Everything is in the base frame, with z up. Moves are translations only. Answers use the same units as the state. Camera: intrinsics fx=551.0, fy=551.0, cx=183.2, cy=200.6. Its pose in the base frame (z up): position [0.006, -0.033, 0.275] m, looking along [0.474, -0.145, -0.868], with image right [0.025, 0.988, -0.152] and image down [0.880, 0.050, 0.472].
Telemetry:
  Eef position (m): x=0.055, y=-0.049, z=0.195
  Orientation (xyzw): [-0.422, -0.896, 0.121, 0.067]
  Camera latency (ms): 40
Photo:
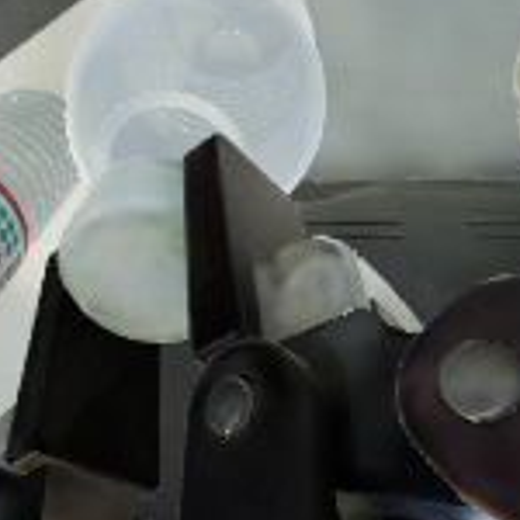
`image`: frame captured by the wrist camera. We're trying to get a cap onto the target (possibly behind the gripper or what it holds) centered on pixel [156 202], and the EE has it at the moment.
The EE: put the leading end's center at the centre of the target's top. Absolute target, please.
x=0.051, y=-0.050, z=0.192
